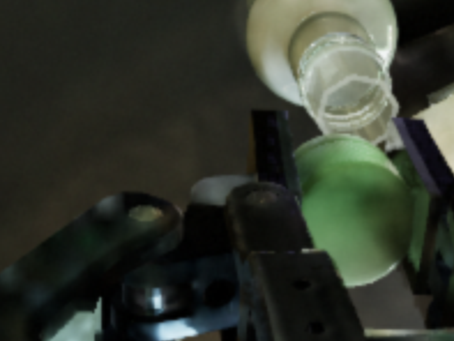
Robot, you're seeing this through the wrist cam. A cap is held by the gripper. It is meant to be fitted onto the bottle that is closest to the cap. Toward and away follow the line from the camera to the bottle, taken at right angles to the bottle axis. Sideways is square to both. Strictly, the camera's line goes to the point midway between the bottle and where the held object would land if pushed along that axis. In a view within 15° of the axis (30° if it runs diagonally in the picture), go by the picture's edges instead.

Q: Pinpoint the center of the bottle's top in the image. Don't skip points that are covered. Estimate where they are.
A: [357, 114]

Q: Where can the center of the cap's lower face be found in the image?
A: [335, 190]

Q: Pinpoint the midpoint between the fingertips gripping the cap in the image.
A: [333, 156]

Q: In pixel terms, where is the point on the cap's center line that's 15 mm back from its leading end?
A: [346, 213]

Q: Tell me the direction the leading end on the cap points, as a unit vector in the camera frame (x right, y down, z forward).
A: [0.02, -0.23, 0.97]

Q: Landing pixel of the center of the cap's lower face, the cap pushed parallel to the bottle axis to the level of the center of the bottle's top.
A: [319, 136]

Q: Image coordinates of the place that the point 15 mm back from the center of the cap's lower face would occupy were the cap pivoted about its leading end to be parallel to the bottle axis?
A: [345, 225]

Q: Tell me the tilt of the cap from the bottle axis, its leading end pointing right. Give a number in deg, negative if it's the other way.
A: -4

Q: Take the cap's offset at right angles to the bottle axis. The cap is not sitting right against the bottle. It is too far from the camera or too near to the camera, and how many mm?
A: Too far from the camera, by 1.9 mm.

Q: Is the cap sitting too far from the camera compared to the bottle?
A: Yes

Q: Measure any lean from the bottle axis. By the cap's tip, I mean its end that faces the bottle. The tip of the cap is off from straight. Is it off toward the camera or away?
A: away
